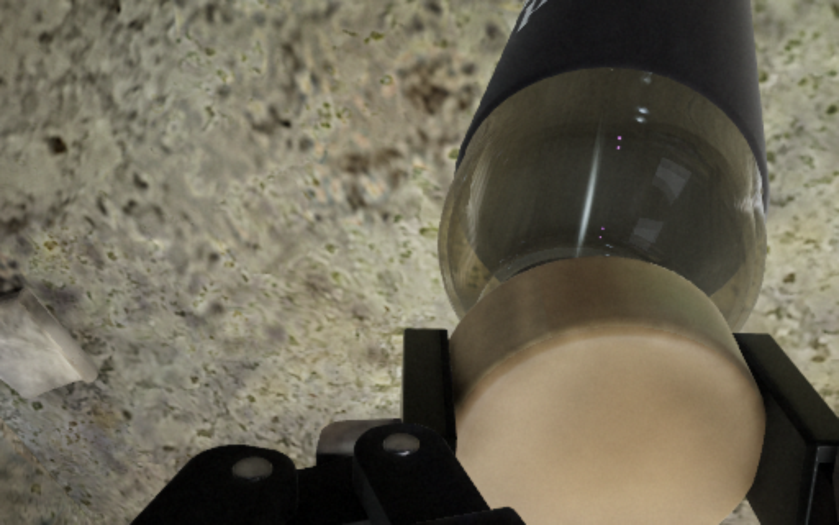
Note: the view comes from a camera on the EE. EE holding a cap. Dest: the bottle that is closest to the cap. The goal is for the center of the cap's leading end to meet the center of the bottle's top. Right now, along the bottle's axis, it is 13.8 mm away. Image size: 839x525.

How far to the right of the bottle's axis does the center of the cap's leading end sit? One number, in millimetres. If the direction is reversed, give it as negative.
+1.6
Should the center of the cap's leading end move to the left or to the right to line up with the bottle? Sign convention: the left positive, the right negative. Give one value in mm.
+1.6
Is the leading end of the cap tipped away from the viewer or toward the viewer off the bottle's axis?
Away
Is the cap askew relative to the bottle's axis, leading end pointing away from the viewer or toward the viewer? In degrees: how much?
Away, 4.1°
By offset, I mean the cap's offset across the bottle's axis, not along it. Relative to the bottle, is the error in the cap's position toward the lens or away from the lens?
Toward the lens
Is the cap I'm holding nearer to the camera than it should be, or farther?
It's nearer than it should be.
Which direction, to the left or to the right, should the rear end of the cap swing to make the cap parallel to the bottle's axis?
Left
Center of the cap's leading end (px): (584, 376)
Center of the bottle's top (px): (580, 341)
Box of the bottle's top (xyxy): [472, 246, 697, 424]
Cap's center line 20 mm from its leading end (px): (603, 456)
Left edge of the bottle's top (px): (470, 321)
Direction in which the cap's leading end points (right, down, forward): [-0.01, -0.51, 0.86]
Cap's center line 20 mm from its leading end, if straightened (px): (570, 459)
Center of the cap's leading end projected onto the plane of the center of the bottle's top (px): (591, 328)
